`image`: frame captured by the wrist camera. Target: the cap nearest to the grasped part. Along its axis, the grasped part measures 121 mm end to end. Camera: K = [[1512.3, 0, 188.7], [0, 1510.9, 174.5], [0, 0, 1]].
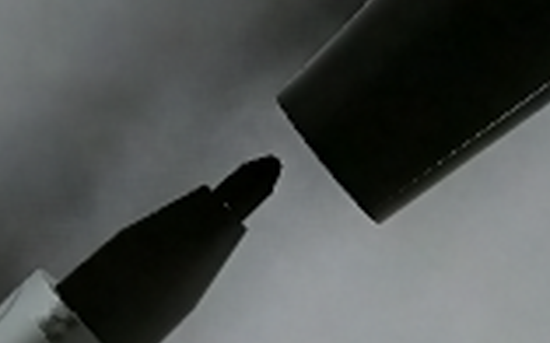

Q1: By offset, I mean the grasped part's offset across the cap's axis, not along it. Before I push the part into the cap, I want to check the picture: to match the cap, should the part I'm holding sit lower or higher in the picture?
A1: lower

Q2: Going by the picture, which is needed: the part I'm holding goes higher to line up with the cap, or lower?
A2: lower

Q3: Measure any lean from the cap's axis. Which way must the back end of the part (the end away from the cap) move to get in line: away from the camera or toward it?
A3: Away from the camera

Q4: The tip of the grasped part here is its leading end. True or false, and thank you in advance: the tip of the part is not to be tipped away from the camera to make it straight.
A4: True

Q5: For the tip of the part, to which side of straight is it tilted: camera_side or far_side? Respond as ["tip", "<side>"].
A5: ["tip", "far_side"]

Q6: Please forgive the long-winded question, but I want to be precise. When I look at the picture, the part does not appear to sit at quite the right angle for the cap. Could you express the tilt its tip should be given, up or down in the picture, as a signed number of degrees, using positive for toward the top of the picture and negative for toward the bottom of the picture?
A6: -4°
